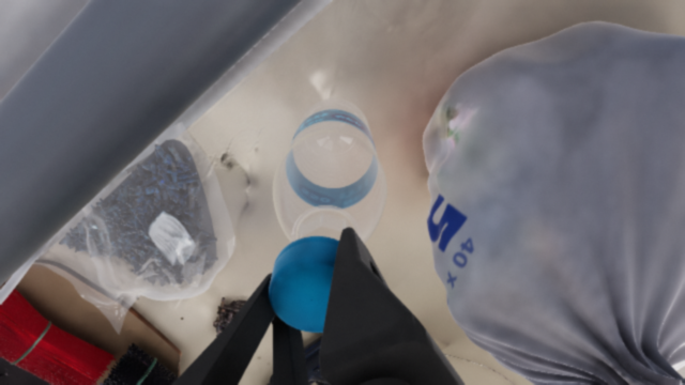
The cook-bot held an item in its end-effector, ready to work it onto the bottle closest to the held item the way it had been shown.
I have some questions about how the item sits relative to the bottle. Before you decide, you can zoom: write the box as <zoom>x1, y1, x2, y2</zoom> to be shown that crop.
<zoom>230, 160, 390, 320</zoom>
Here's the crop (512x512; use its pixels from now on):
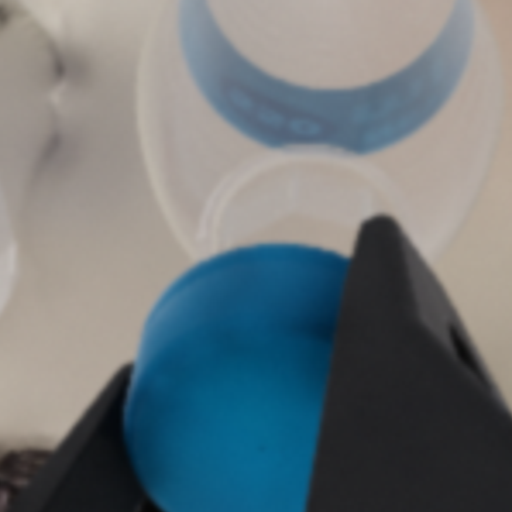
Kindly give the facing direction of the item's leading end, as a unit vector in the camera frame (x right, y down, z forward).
[0.01, -0.46, 0.89]
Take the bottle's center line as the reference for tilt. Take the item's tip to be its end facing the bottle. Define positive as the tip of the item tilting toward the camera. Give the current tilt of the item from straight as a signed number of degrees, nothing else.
6
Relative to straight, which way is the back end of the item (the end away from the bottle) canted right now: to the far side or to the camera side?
Far side
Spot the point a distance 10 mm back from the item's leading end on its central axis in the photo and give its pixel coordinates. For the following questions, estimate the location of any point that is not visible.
(277, 420)
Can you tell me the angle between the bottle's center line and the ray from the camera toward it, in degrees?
29
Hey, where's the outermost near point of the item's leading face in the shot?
(293, 241)
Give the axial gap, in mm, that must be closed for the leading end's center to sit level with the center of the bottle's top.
19 mm
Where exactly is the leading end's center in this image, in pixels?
(283, 361)
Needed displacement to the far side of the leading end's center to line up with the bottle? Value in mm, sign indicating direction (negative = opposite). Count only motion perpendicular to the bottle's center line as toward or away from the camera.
2
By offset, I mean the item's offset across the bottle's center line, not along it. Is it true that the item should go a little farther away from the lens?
Yes
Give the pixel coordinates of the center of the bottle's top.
(306, 297)
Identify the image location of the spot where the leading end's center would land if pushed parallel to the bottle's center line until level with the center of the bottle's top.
(291, 280)
